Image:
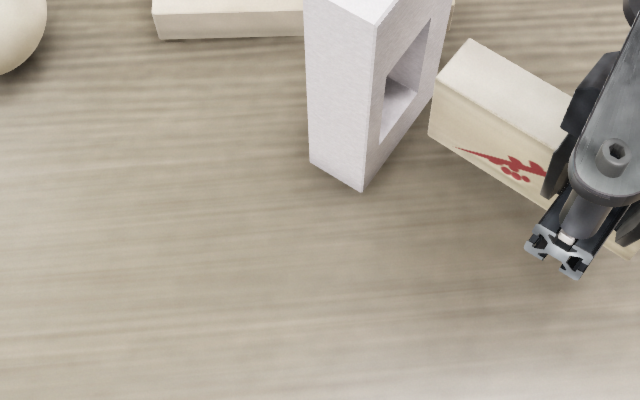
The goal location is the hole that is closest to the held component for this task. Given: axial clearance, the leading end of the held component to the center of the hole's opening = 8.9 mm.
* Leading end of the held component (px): (446, 88)
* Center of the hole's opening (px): (403, 85)
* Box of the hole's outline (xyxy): [378, 17, 431, 146]
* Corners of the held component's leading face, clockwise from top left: (468, 36), (456, 98), (426, 135), (434, 77)
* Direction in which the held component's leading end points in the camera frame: [-0.79, -0.54, 0.29]
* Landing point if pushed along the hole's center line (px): (417, 72)
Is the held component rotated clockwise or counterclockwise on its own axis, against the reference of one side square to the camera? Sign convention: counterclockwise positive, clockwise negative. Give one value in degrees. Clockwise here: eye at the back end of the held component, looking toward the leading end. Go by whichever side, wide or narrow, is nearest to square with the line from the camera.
-29.7
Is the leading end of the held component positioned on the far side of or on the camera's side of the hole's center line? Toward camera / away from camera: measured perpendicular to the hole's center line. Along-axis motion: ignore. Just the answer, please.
Far side
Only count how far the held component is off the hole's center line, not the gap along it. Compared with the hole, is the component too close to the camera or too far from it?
Too far
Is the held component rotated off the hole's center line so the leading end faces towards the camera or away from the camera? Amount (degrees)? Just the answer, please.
3.5° away
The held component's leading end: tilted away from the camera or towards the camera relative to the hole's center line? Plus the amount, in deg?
3.5° away
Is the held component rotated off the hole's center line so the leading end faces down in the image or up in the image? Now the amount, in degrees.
2.4° up
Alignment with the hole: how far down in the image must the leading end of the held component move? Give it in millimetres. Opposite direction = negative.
4.6
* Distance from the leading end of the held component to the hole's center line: 7.9 mm
